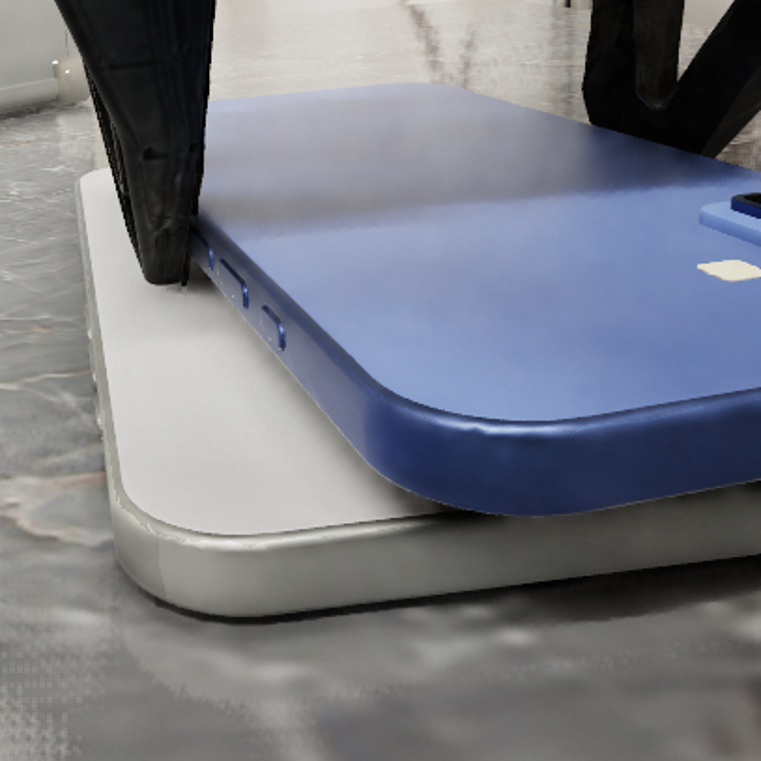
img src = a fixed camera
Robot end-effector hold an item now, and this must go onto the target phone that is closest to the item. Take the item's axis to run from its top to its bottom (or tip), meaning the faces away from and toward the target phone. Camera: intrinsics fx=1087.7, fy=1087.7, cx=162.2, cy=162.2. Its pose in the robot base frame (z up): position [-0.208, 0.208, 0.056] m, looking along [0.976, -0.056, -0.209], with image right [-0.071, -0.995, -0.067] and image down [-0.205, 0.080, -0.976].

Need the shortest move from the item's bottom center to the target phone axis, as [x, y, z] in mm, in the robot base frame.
[8.6, 13.1, 0.0]
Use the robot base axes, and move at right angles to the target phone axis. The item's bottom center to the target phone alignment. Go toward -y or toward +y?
+y
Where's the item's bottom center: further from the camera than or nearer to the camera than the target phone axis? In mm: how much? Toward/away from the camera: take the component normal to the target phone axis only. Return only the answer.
5.0 mm nearer
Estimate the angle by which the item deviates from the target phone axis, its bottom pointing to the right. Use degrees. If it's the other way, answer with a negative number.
-0.3
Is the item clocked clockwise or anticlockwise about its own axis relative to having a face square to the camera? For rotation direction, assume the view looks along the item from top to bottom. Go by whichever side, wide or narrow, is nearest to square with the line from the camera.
Anticlockwise
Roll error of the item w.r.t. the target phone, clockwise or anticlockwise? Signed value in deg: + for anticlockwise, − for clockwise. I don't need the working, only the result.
+6.2
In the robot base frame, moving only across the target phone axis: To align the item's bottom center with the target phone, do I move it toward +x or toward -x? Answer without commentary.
+x
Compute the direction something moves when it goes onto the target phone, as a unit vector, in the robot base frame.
[0.00, 0.00, -1.00]
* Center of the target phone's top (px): (327, 250)
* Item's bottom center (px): (432, 219)
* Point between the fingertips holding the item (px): (406, 211)
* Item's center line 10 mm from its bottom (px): (431, 149)
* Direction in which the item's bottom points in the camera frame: [0.06, 0.97, 0.22]
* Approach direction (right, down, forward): [0.07, 0.98, 0.21]
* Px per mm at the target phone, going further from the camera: 2.0
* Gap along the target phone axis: 5.8 mm
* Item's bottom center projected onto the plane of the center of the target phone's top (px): (432, 260)
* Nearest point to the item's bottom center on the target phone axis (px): (326, 212)
